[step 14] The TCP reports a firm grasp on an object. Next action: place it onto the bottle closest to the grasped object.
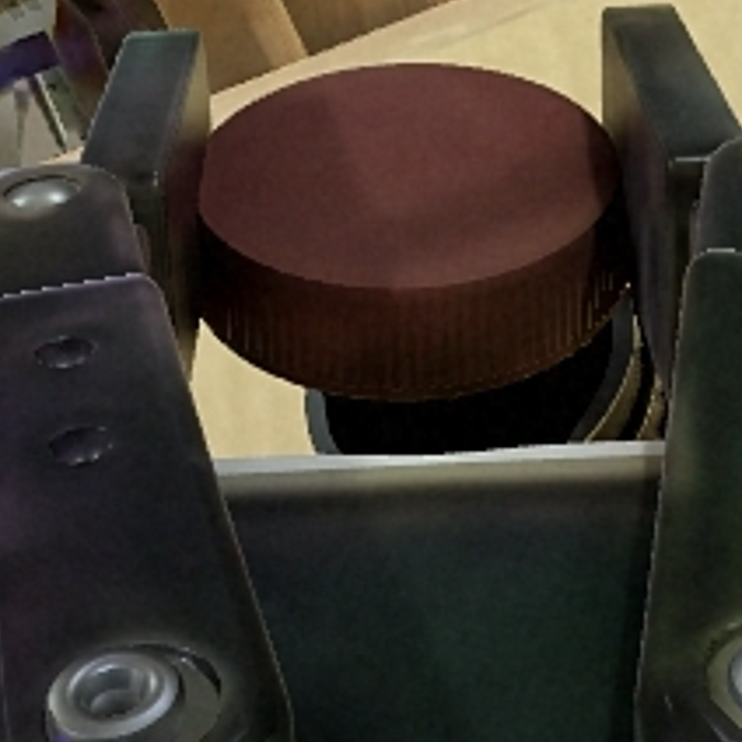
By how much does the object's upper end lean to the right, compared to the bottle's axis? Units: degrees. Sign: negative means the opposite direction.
21
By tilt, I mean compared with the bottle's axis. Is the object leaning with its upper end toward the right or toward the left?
Its upper end is leaning toward the right.
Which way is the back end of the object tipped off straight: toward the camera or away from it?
The back end is tipped away from the camera.
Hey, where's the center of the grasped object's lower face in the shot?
[408, 258]
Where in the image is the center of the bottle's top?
[464, 354]
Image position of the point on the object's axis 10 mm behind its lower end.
[404, 167]
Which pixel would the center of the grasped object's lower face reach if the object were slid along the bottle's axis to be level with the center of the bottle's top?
[461, 355]
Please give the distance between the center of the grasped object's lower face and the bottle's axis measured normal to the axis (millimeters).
0.3 mm
